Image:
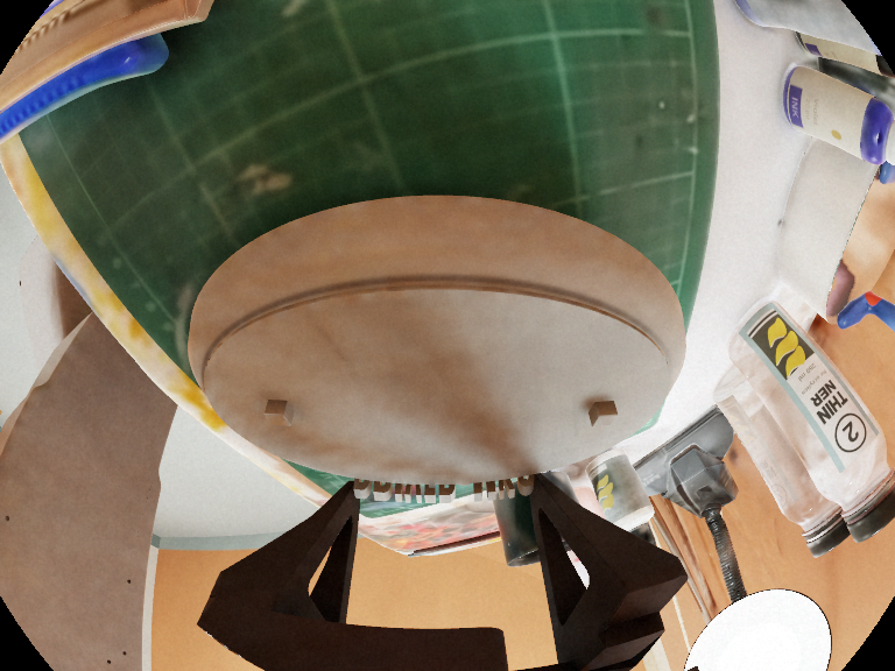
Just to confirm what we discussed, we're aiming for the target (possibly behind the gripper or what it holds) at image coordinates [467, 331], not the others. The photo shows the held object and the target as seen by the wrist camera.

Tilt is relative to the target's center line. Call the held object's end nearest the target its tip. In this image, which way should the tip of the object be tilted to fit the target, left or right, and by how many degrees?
Left, 10 degrees
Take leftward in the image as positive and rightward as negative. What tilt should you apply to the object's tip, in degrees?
10°
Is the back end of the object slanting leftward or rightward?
It slants leftward.
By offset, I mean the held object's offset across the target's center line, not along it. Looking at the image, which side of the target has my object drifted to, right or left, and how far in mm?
Left, 14.5 mm
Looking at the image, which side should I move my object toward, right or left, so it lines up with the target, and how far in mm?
Right, 14.5 mm
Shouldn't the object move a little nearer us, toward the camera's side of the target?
No
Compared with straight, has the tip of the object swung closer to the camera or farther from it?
closer
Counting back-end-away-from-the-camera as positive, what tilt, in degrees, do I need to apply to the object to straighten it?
-4 degrees
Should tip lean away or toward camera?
away
